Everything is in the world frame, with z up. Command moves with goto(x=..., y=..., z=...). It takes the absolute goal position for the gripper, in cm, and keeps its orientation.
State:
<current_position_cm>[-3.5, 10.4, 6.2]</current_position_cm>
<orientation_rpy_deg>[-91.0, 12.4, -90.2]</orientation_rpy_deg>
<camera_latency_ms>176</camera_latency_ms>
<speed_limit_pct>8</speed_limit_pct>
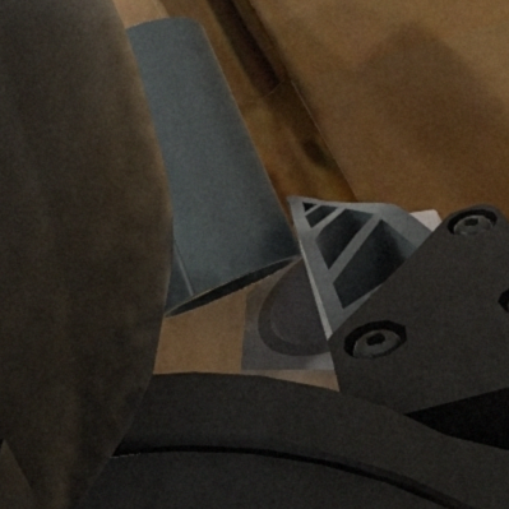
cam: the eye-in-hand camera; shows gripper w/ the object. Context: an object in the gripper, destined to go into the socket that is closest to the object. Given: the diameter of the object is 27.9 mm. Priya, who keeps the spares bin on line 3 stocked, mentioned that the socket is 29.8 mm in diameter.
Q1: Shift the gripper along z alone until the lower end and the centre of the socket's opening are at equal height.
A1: goto(x=-3.5, y=10.4, z=5.0)
